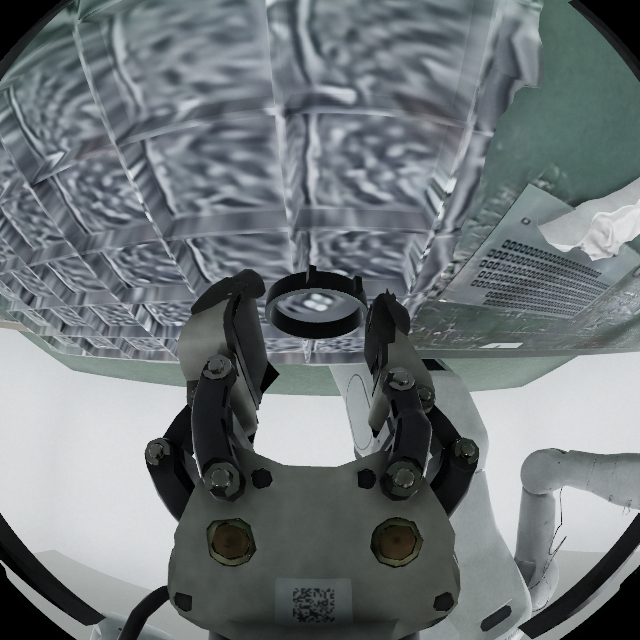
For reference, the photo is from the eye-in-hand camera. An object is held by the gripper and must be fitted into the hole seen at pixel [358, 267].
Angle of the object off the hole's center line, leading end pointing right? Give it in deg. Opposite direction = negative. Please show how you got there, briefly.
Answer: Leading end at (316, 297)
10 mm back along its center line: (316, 315)
If it were straight, that would be at (316, 315)
The difference has a component of 0.3 px left
At about 2.18 px/mm, that's 0.3 / 2.18 = 0.1 mm
Its rear end leans asin(0.1 / 10) = 1° that way, so its leading end points right
Answer: 1
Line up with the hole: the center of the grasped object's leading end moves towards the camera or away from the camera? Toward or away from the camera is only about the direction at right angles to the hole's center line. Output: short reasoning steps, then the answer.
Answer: Leading end at (316, 297), hole at (358, 267)
Gap along the axis ≈ 24.7 mm
Pushed straight in, it lands at (316, 258)
Its miss has a component of 12.0 px towards the camera
Scale that way ≈ 1.21 px/mm
Offset = 12.0 / 1.21 = 9.9 mm
Answer: Away
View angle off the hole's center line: 50°
